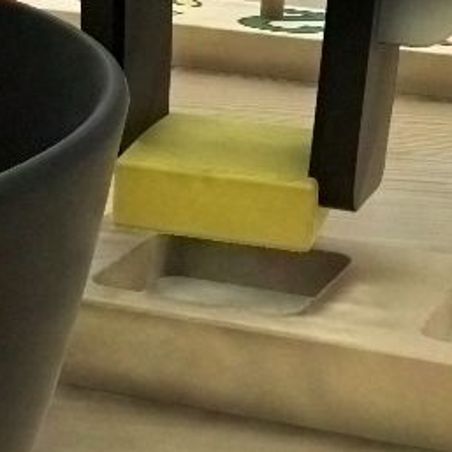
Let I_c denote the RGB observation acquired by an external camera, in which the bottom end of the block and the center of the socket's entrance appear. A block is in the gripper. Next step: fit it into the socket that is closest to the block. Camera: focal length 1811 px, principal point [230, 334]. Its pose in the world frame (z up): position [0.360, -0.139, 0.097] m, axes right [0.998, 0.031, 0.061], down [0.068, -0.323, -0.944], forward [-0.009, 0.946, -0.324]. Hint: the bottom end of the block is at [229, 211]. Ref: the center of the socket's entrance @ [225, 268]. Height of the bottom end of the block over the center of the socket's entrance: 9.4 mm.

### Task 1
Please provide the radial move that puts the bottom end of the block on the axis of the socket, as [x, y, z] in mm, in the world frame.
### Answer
[0.0, 0.3, 0.0]
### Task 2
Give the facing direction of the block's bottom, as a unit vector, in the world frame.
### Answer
[-0.01, 0.05, -1.00]
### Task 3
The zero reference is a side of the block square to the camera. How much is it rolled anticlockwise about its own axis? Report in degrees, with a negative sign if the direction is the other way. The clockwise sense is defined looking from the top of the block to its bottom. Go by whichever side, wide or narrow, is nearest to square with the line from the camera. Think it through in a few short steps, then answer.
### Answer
Across its bottom, its midline runs from [135, 199] to [325, 224]
Square to the camera, that would run from [132, 204] to [326, 218]
So it's rolled about 10° clockwise
=> -10
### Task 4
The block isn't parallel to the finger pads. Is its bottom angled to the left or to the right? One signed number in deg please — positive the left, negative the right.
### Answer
0
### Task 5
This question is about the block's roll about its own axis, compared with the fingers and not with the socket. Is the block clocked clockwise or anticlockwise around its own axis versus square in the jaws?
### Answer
anticlockwise
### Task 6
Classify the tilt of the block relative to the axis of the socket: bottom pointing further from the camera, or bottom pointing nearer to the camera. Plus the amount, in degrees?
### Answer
3° further
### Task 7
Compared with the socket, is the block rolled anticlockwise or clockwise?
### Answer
anticlockwise
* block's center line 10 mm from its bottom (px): [234, 149]
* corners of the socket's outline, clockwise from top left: [82, 282], [167, 226], [358, 255], [293, 317]
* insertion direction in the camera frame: [-0.06, 0.94, 0.32]
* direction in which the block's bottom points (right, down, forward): [-0.07, 0.93, 0.37]
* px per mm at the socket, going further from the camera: 1.8
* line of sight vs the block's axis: 72°
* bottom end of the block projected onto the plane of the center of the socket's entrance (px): [225, 268]
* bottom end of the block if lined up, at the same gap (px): [229, 210]
